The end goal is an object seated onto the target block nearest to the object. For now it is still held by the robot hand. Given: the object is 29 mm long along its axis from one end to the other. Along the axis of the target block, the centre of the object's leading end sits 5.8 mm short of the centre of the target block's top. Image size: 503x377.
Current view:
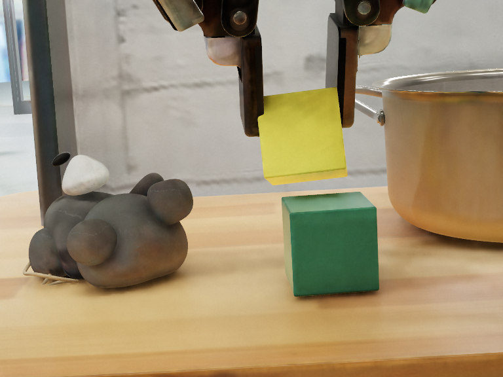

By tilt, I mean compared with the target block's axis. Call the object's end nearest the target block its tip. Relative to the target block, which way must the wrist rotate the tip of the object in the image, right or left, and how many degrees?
Left, 3.8 degrees
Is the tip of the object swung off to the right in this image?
Yes.
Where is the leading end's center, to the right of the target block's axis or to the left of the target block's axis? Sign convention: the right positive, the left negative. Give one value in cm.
-0.65
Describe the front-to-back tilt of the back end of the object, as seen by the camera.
Leaning away from the camera
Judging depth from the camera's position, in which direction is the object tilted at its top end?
Away from the camera's position
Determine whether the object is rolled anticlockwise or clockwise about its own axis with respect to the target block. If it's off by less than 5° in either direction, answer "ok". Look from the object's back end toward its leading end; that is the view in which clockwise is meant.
clockwise
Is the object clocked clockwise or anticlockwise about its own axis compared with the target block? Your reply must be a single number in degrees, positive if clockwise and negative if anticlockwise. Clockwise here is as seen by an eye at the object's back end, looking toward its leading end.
9.5
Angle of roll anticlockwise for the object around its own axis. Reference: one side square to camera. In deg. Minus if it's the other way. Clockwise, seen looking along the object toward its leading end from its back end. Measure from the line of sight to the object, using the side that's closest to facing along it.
-3.0
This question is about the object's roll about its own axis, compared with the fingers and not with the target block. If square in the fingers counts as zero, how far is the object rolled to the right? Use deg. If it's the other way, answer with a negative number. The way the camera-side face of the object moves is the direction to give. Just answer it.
-10.4
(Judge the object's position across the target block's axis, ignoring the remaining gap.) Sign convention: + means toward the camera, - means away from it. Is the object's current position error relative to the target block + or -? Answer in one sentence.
The error is -.
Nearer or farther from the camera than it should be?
farther
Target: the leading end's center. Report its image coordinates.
[307, 177]
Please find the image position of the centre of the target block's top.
[326, 201]
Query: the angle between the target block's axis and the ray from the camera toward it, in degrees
78.4°
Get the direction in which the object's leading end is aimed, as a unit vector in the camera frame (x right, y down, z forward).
[0.10, 0.99, -0.10]
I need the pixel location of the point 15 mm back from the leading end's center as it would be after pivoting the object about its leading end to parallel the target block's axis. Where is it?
[305, 136]
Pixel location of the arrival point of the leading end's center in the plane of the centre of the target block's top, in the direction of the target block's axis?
[308, 193]
